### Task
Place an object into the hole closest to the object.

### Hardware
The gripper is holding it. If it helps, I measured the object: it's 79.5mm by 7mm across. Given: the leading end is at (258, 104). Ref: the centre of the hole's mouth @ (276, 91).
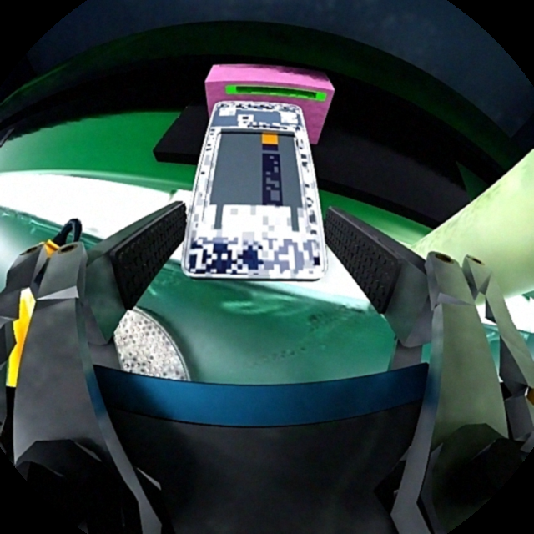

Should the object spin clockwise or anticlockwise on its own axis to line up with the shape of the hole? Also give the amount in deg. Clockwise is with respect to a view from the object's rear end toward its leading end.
1° anticlockwise

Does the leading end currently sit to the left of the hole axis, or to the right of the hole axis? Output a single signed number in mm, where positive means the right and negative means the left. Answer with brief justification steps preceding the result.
Leading end at (258, 104), hole at (276, 91)
Gap along the axis ≈ 22.9 mm
Pushed straight in, it lands at (258, 94)
Its miss has a component of 18.5 px to the left
Scale that way ≈ 1.01 px/mm
Offset = 18.5 / 1.01 = 18.3 mm
Answer: -18.3

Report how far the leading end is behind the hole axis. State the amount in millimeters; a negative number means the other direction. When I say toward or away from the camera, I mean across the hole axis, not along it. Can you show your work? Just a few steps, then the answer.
Leading end at (258, 104), hole at (276, 91)
Gap along the axis ≈ 22.9 mm
Pushed straight in, it lands at (258, 94)
Its miss has a component of 2.8 px away from the viewer
Scale that way ≈ 0.81 px/mm
Offset = 2.8 / 0.81 = 3.5 mm
Answer: +3.5
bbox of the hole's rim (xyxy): [236, 86, 317, 98]
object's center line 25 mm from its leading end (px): (257, 118)
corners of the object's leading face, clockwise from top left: (219, 101), (297, 105), (295, 110), (219, 107)
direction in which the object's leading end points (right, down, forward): [-0.01, -0.95, 0.32]
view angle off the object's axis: 30°
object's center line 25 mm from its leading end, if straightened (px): (257, 118)
